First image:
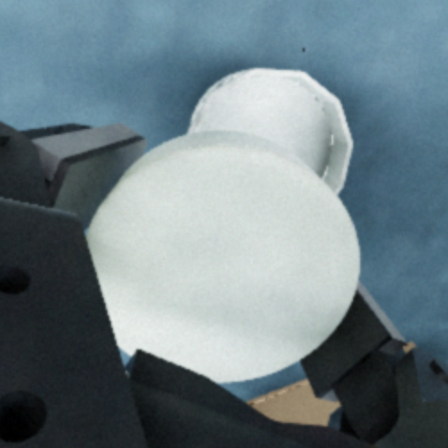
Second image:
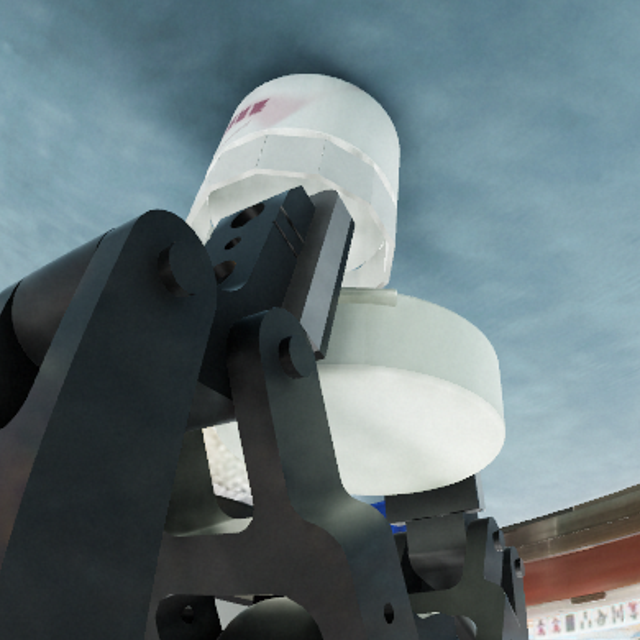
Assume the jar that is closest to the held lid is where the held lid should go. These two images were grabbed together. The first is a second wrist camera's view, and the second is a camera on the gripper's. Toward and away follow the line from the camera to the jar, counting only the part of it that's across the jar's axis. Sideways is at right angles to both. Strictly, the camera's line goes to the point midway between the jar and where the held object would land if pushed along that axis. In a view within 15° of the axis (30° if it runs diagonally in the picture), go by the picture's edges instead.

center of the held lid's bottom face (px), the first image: [219, 249]
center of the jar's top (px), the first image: [268, 162]
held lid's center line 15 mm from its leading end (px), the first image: [221, 284]
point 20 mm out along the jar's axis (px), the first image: [281, 180]
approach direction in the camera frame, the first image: [-0.03, -0.46, 0.89]
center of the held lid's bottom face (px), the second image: [362, 374]
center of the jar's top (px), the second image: [287, 253]
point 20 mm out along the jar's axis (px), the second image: [273, 318]
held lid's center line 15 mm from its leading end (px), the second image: [358, 442]
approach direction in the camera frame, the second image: [0.05, -0.73, 0.68]
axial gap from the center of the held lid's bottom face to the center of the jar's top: 33.9 mm
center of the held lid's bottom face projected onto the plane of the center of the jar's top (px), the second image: [373, 252]
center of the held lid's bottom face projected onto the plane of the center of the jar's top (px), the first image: [214, 201]
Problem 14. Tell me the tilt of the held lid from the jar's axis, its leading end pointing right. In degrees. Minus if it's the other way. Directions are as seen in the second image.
-1.0
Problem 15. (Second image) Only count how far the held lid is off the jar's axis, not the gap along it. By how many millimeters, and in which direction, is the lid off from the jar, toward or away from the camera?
5.1 mm toward the camera
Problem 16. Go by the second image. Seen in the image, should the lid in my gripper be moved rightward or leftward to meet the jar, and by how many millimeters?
Leftward, 20.2 mm
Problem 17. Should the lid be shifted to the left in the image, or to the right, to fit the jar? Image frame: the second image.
It should be shifted to the left.
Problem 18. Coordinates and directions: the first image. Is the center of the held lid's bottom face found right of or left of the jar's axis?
left
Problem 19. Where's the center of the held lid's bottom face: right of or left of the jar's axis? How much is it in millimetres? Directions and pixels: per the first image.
left, 20.0 mm
